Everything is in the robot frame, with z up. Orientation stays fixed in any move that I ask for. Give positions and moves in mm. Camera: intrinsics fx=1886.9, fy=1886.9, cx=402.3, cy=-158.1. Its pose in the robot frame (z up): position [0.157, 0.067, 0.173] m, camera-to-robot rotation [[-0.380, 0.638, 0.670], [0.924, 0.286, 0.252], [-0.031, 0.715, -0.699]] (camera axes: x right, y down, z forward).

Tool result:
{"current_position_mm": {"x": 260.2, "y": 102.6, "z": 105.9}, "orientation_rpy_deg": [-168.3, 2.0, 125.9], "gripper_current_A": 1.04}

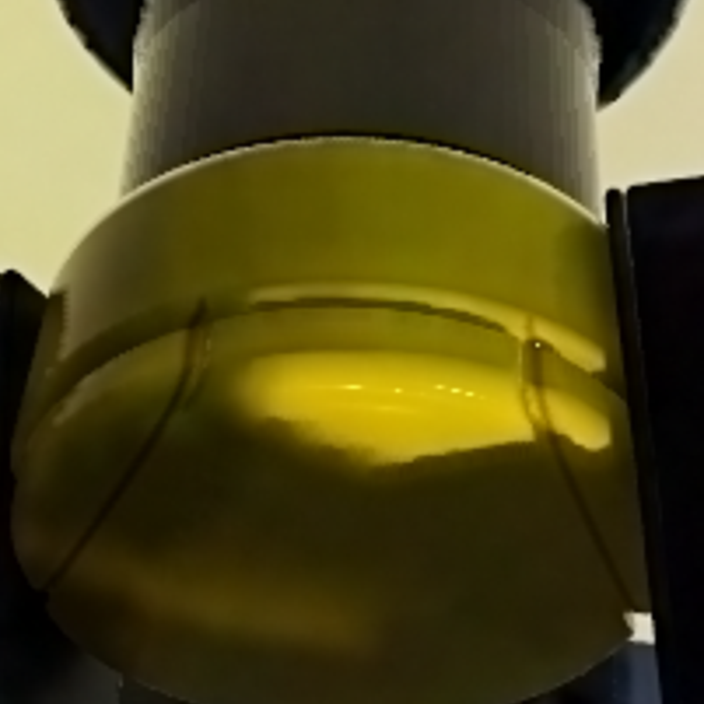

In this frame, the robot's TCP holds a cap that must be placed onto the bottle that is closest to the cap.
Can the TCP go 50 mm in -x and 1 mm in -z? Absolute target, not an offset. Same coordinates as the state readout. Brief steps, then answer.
Now at {"x": 260.2, "y": 102.6, "z": 105.9}
Move by {"x": -50.0, "y": 0.0, "z": -1.0}
x: 260.2 - 50.0 = 210.2
y: 102.6 + 0.0 = 102.6
z: 105.9 - 1.0 = 104.9
Answer: {"x": 210.2, "y": 102.6, "z": 104.9}
